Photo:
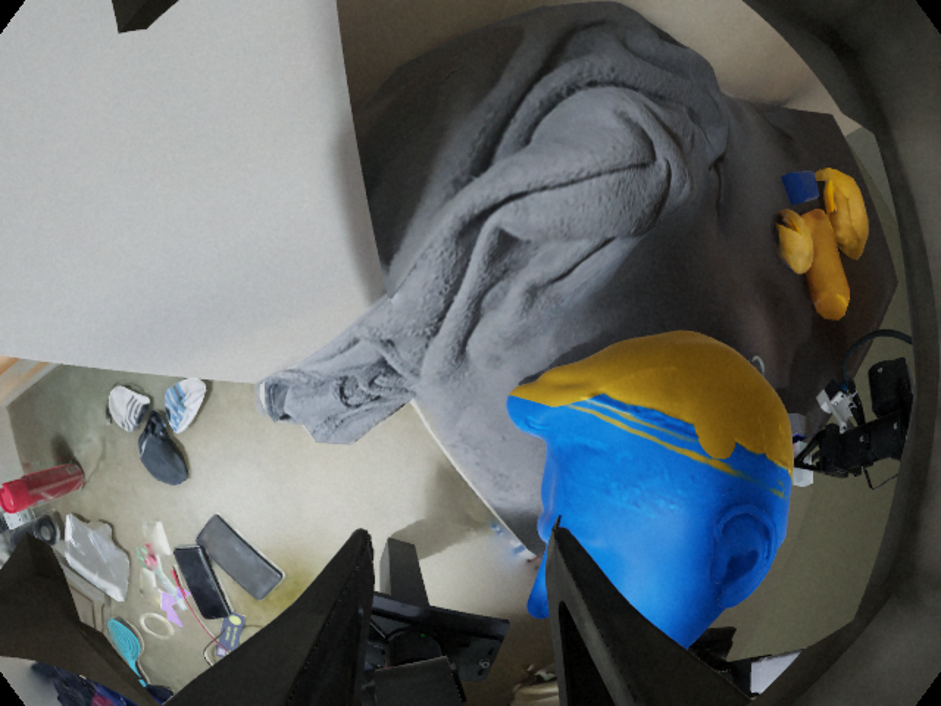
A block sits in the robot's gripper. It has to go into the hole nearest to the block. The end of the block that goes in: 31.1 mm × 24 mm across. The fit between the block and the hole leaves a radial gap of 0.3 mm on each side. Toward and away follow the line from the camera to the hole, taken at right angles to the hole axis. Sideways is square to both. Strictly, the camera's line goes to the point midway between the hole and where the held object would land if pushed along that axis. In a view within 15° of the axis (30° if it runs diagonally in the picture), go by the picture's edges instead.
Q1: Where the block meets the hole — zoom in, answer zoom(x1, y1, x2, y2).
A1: zoom(710, 380, 860, 530)
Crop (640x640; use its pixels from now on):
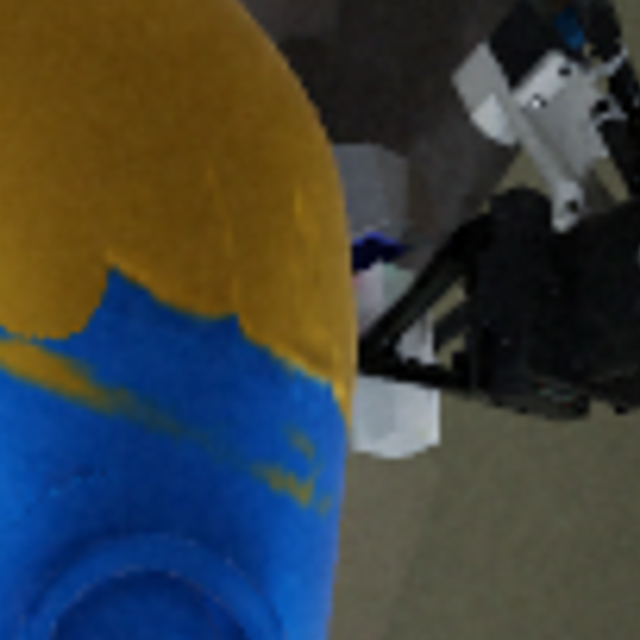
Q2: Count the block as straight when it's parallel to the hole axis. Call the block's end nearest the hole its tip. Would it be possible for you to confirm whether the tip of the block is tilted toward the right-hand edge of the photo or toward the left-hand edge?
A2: It is tilted toward the right-hand edge.
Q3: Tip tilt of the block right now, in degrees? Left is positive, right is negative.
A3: -8°
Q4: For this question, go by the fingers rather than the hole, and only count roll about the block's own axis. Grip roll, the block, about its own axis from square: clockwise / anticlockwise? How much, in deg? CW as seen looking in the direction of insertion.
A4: Unclear from this view: probably between 7° clockwise and 33° anticlockwise. I'd look again from closer, or from another side.
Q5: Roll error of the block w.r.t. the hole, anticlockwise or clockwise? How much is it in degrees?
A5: Unclear from this view: somewhere between 5° anticlockwise and 45° anticlockwise. A closer look or another angle would help.
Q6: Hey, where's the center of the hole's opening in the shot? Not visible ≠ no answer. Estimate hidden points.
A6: [364, 255]
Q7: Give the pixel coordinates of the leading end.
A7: [382, 280]
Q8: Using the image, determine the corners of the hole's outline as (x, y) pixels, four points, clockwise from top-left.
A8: [321, 262], [371, 236], [405, 249], [357, 274]
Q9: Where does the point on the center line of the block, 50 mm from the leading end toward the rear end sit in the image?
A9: [389, 403]
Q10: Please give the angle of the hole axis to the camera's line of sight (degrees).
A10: 71°
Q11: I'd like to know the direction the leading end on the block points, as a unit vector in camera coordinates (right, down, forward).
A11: [0.28, -0.82, 0.50]
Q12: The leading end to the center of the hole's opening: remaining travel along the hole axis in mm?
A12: Can't tell exactly from this far: roughly 0 to 24 mm. A closer look would settle it.
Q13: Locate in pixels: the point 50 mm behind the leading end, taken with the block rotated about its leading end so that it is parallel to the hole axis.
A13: [406, 401]
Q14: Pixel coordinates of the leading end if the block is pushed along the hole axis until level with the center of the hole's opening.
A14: [375, 251]
